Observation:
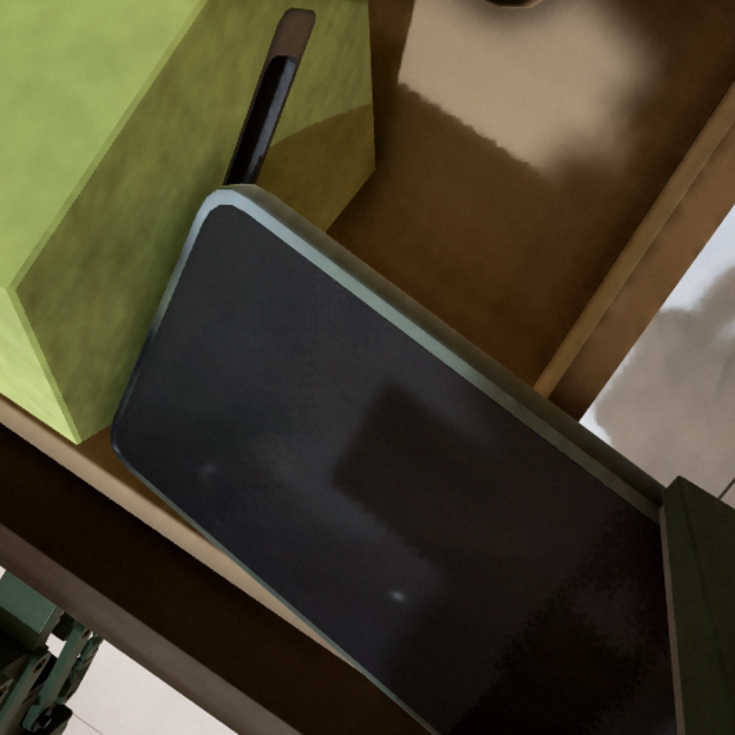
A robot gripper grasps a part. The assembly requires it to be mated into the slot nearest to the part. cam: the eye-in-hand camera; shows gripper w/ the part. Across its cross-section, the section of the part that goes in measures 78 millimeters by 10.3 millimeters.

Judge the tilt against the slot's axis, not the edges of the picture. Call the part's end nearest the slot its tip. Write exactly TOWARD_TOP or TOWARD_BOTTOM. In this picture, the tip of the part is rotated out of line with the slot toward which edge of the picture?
TOWARD_TOP
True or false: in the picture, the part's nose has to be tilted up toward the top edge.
False
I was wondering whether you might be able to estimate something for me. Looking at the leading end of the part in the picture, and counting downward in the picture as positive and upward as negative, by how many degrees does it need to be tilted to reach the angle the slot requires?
+5°
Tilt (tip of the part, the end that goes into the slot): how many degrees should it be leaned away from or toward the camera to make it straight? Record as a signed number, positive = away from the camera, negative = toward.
-3°
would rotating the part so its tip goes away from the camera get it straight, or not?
no
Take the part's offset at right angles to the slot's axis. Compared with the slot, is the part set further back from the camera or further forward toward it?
Further forward
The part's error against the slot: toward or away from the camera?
Toward
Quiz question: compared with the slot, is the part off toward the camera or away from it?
Toward it
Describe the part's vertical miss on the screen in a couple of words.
Too far down
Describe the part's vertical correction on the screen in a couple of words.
Move it up
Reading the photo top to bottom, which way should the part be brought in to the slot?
Toward the top
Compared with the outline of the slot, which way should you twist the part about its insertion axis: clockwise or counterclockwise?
Twist it counterclockwise.
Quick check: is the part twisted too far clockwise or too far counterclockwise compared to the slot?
clockwise
